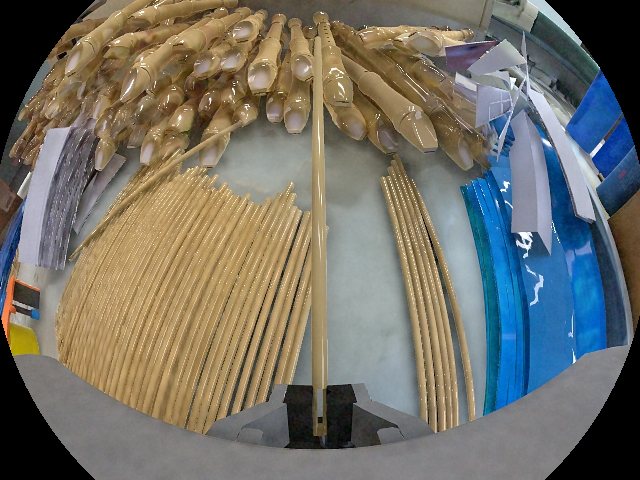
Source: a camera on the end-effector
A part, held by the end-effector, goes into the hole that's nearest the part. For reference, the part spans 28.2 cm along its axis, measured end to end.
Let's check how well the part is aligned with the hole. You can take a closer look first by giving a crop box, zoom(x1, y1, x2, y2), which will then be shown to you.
zoom(270, 380, 370, 480)
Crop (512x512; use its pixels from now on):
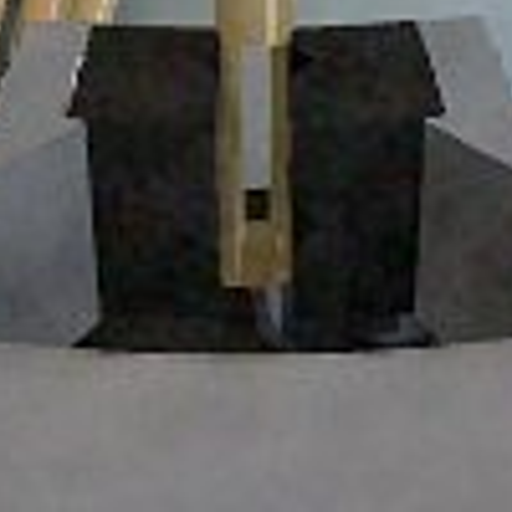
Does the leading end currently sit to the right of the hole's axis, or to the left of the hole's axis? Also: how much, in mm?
6.6 mm left
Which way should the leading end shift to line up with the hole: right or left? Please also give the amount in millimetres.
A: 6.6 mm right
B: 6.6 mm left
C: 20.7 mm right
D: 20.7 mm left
A
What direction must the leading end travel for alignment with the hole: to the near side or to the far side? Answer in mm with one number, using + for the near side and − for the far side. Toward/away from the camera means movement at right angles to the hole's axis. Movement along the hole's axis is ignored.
0.1
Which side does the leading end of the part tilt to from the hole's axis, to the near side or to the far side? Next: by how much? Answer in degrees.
21.1° to the near side
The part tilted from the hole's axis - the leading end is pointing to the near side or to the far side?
near side
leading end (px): (257, 277)
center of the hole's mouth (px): (342, 295)
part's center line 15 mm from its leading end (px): (255, 116)
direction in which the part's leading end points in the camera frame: [0.01, 0.95, -0.32]
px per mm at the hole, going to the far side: 9.0
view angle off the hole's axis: 37.5°
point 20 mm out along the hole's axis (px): (351, 132)
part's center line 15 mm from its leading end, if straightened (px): (256, 155)
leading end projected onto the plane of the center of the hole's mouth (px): (257, 293)
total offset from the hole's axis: 6.6 mm
